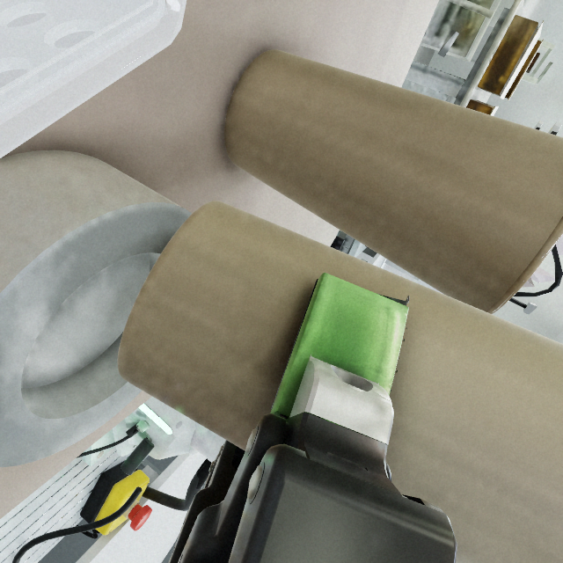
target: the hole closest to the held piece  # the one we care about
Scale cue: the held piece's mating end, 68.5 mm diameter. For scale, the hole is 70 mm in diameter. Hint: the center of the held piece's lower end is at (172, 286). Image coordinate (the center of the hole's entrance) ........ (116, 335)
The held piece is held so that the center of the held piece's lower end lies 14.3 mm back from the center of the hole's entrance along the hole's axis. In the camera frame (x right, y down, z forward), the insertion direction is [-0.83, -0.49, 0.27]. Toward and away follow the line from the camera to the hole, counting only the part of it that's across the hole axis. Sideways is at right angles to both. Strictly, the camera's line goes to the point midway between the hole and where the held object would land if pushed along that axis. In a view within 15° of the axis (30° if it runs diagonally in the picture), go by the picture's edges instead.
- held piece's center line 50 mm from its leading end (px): (304, 351)
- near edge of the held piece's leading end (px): (156, 255)
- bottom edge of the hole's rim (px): (49, 418)
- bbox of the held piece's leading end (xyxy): [113, 198, 217, 375]
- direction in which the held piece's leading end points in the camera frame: [-0.90, -0.44, -0.01]
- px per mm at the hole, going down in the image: 2.9
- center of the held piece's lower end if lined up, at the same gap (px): (144, 356)
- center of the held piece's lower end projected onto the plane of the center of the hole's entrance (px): (141, 266)

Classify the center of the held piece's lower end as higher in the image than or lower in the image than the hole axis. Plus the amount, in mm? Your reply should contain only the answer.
higher, 25 mm

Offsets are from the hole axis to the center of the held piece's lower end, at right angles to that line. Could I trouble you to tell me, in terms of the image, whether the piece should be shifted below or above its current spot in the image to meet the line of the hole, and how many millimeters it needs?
Below, 25 mm

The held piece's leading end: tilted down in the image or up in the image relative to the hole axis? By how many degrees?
down, 8.7°

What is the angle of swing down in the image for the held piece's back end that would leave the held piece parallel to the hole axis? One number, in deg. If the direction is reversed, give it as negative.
8.7

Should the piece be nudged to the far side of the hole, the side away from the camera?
Yes

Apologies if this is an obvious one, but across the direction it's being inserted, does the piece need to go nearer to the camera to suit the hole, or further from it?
further

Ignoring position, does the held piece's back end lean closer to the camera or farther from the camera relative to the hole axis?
farther

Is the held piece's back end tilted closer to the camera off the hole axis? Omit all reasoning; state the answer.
no
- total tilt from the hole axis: 16.9°
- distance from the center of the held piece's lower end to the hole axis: 30 mm
